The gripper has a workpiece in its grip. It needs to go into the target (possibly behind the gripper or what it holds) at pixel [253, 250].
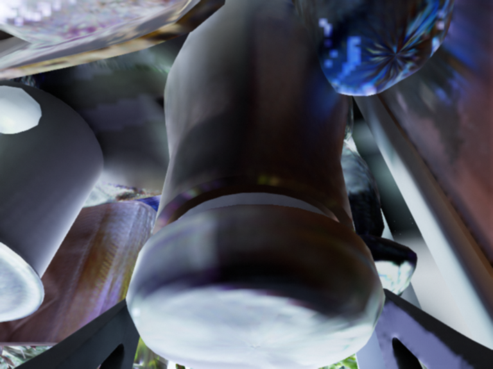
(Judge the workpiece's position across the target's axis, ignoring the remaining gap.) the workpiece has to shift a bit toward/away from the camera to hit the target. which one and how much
away, 3.6 mm
